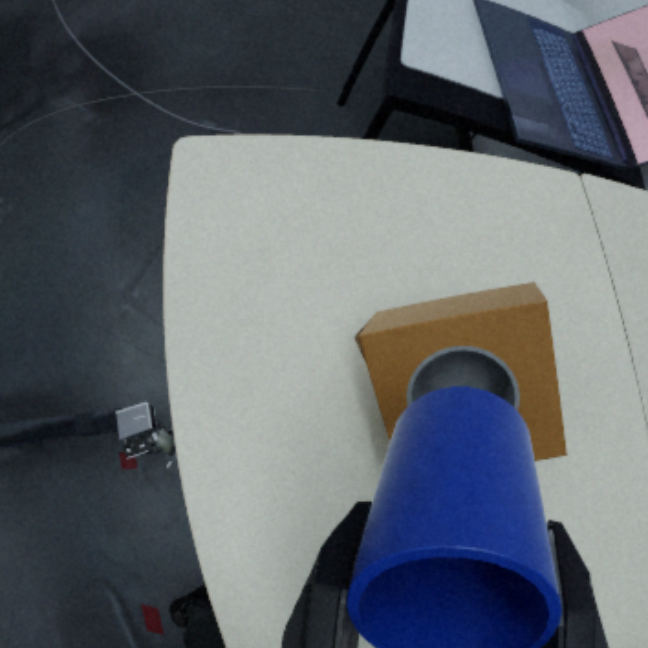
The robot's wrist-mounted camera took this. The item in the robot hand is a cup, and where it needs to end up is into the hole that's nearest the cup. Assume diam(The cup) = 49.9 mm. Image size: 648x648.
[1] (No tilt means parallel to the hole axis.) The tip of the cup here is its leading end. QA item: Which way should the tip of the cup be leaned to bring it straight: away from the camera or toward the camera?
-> The tip should be leaned 2° away from the camera.

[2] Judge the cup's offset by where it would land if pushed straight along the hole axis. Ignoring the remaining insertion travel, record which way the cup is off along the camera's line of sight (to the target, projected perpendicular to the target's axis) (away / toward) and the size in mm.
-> Toward, 15.1 mm

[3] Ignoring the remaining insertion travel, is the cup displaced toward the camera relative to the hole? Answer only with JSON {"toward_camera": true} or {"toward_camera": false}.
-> {"toward_camera": true}

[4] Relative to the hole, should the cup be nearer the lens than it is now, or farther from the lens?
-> Farther
